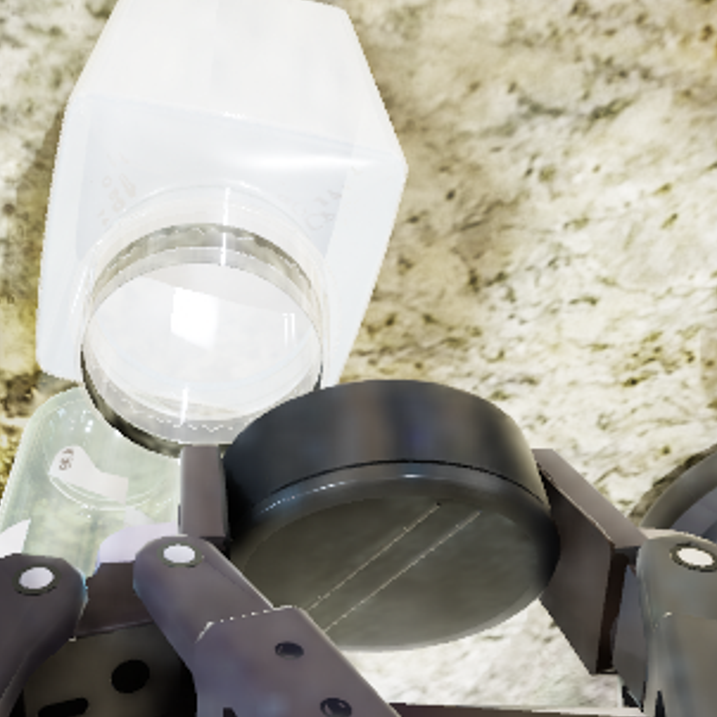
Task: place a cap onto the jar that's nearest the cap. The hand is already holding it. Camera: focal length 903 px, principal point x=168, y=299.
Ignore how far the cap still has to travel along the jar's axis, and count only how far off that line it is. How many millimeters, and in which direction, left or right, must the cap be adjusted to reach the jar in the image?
29.6 mm, left
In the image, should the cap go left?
Yes
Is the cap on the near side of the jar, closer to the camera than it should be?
No
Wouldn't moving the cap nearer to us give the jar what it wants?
Yes
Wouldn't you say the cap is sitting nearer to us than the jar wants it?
No
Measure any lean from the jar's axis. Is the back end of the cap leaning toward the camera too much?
No
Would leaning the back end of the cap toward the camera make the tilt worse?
No
